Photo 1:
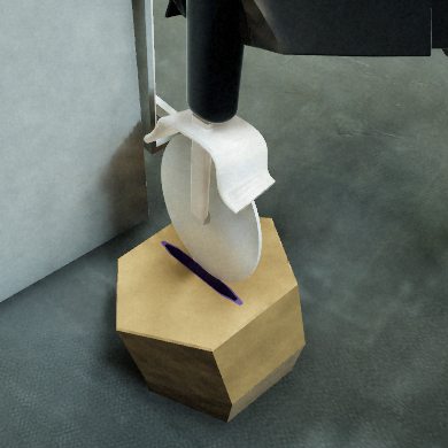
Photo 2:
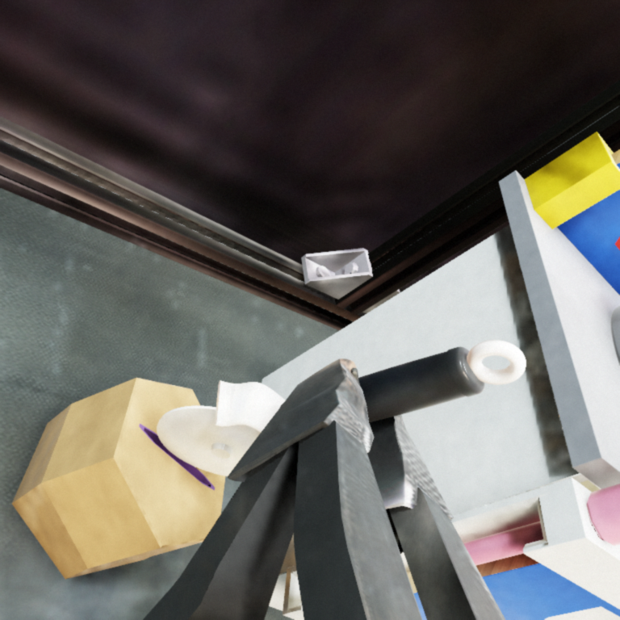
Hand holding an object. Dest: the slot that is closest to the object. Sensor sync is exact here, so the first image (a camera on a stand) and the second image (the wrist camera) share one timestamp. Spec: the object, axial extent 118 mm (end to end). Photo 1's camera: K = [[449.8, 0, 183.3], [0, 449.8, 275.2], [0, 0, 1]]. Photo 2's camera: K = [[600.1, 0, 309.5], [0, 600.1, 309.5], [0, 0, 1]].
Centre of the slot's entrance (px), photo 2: [179, 458]
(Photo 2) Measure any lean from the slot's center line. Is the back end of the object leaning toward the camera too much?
Yes
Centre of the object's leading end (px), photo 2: [179, 457]
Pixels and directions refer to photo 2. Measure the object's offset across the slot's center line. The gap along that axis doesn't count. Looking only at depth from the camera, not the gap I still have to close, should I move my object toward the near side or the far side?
Toward the far side.
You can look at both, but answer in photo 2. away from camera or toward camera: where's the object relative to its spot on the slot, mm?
toward camera, 2.2 mm
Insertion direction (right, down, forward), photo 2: [-0.88, 0.35, 0.32]
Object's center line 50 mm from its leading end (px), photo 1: [210, 107]
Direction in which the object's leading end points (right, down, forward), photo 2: [-0.77, 0.32, 0.55]
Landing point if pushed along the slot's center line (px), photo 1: [204, 270]
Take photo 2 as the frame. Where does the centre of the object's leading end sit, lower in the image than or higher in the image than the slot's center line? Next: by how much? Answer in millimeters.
Higher, 0.6 mm
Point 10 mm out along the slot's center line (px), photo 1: [189, 246]
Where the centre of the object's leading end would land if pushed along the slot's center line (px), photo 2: [175, 458]
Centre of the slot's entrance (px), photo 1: [197, 269]
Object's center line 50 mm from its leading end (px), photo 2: [293, 425]
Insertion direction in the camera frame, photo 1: [0.26, 0.68, 0.68]
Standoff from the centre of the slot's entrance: 1.7 mm
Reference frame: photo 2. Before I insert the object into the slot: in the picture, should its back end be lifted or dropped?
Lifted
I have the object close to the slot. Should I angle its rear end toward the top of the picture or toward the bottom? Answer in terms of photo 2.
Top
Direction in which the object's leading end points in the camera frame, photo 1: [0.00, 0.70, 0.72]
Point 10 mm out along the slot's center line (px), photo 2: [203, 450]
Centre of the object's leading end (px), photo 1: [203, 266]
